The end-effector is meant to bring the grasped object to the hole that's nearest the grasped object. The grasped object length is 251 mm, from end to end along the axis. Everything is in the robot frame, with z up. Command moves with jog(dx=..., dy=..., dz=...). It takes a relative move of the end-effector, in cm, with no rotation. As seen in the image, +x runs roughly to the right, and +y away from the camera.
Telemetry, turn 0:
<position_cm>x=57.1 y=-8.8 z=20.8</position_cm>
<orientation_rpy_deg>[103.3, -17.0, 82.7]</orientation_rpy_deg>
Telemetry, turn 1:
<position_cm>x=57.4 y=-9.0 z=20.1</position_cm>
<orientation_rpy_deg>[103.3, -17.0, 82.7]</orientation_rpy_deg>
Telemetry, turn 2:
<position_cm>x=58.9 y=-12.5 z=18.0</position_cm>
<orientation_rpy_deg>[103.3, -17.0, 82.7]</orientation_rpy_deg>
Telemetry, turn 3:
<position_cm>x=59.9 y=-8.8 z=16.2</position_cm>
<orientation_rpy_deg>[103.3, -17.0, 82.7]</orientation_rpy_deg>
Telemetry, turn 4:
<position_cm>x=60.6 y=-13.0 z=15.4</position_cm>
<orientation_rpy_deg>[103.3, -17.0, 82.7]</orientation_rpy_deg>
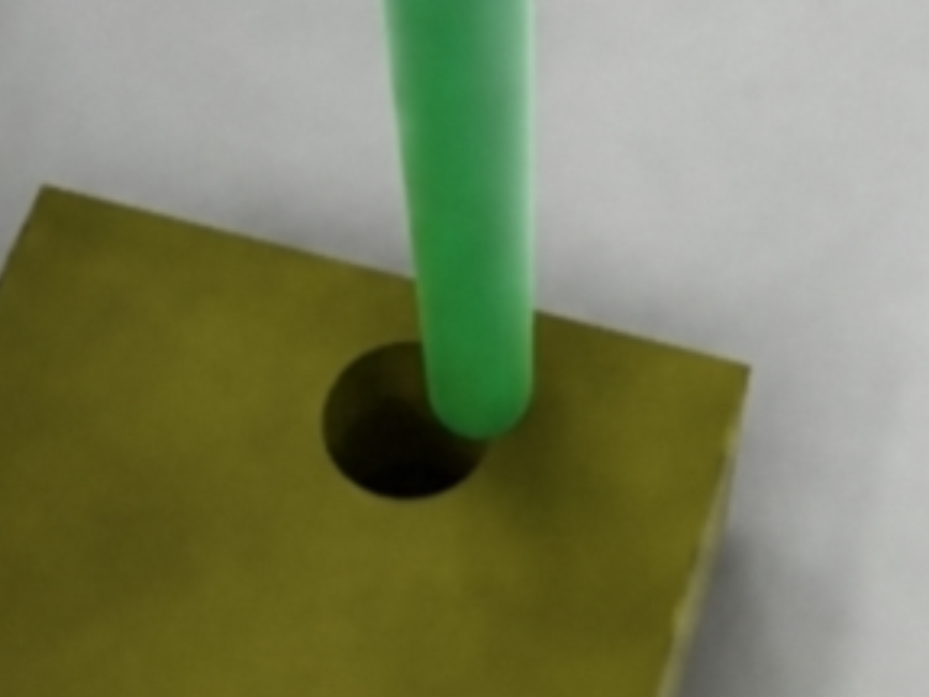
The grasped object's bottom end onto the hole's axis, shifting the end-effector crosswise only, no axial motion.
jog(dx=-0.5, dy=-0.1, dz=0.0)
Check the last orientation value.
[103.3, -17.0, 82.7]
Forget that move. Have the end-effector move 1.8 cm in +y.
jog(dx=0.0, dy=1.8, dz=0.0)
